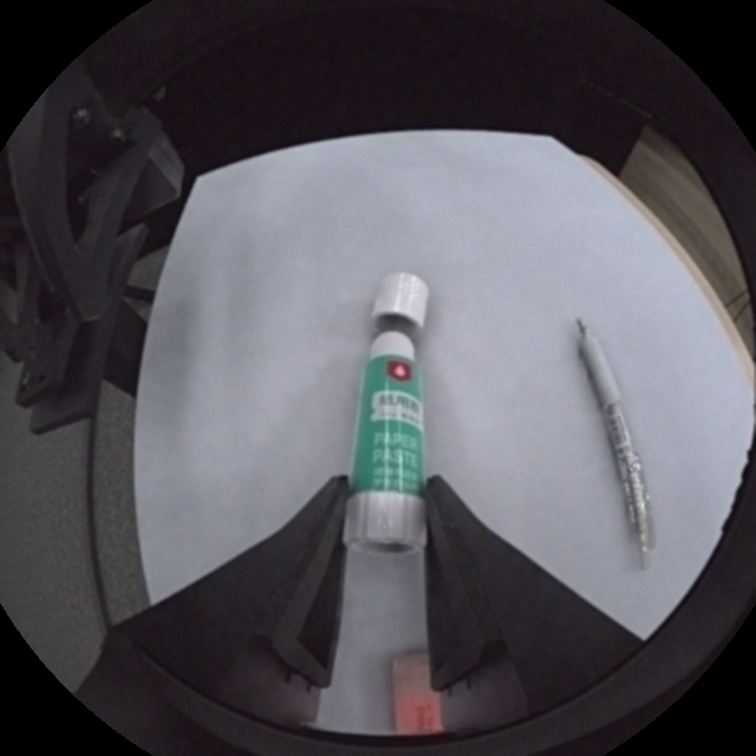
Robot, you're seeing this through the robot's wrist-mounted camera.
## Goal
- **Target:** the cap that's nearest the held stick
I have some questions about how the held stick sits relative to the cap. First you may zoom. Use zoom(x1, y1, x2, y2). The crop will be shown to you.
zoom(300, 260, 540, 500)
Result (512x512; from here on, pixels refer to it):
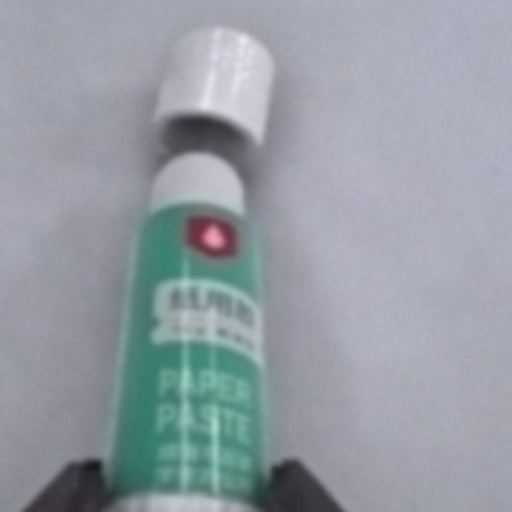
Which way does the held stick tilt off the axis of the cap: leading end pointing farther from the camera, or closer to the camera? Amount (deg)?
19° farther
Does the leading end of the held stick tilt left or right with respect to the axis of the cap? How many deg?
7° left
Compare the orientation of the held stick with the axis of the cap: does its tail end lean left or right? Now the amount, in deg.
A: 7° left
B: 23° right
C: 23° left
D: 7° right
D
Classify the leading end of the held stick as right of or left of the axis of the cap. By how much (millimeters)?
1 mm right
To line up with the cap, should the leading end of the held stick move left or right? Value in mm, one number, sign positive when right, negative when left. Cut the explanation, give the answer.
-1
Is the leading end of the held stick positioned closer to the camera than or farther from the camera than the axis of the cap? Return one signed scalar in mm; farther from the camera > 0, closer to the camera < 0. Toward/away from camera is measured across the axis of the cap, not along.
+1
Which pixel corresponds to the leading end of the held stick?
(198, 183)
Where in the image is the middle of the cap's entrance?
(204, 143)
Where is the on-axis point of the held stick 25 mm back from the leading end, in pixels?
(195, 269)
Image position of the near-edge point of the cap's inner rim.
(210, 117)
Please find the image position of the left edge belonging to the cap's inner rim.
(159, 133)
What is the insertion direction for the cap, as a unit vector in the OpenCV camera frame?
[0.21, -0.89, 0.40]
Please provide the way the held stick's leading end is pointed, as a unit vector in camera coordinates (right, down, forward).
[0.06, -0.73, 0.68]
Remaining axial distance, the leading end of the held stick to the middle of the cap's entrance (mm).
10 mm
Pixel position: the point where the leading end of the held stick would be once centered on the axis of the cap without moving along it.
(196, 181)
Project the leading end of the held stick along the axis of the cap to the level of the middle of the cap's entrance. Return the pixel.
(206, 146)
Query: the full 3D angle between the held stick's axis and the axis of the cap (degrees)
20
